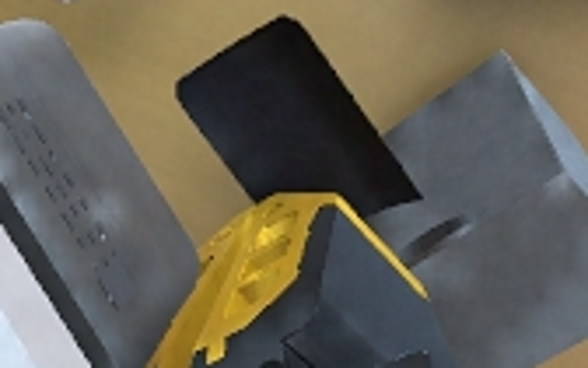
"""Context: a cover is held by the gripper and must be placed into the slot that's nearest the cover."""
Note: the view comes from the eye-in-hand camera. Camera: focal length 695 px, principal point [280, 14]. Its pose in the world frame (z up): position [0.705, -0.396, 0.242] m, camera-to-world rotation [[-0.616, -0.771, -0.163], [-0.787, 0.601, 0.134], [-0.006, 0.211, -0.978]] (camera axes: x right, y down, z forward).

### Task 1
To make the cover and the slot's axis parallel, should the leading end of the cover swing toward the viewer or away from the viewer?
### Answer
Toward

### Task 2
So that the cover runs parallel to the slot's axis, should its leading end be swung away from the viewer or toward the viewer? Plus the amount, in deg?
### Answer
2° toward

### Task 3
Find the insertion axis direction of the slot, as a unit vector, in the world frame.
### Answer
[-1.00, -0.06, 0.00]

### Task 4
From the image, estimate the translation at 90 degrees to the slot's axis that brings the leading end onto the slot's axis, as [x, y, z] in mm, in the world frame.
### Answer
[0.5, -8.4, -1.6]

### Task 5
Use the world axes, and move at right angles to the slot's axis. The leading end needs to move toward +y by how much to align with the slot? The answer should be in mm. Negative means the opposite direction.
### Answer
-8

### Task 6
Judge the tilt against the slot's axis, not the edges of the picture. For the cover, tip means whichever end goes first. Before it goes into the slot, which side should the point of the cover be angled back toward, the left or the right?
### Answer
It should be angled back toward the right.
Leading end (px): [360, 225]
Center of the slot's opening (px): [422, 242]
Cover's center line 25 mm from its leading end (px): [304, 149]
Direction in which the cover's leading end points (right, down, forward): [0.57, 0.80, 0.18]
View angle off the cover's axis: 62°
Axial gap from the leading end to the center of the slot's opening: 15 mm
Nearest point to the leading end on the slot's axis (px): [385, 202]
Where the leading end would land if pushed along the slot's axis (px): [398, 266]
